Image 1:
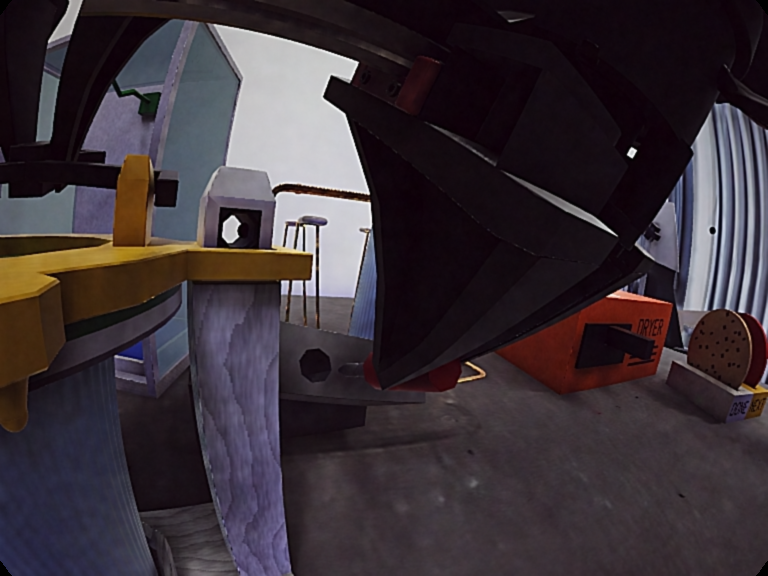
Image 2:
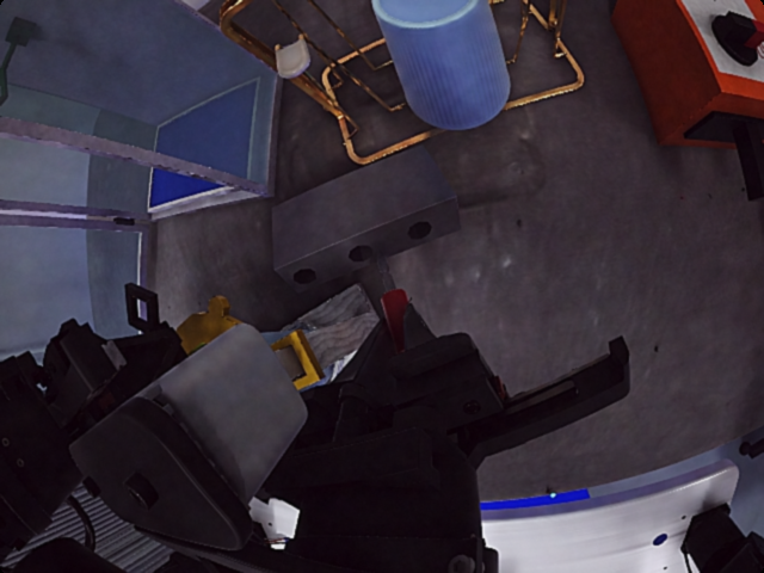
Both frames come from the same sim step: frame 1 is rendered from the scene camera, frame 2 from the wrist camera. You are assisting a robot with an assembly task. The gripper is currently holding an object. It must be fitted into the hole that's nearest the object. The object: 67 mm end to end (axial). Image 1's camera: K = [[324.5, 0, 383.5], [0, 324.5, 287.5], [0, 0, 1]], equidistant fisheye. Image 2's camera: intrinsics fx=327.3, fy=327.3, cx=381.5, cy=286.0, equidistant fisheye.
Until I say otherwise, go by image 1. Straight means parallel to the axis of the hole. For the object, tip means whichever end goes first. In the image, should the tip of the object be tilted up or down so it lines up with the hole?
down

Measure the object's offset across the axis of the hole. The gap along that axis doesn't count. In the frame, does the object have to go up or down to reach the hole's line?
It has to go up in the frame.

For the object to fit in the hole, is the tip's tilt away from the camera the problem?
Yes

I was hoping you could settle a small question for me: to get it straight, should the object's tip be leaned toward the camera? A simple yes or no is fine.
Yes

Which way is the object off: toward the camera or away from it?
Away from the camera, 10.4 mm.

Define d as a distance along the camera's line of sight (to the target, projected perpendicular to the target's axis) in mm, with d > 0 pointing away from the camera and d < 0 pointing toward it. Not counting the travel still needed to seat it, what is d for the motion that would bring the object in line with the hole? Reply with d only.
-10.4

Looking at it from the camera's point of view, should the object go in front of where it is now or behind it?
front
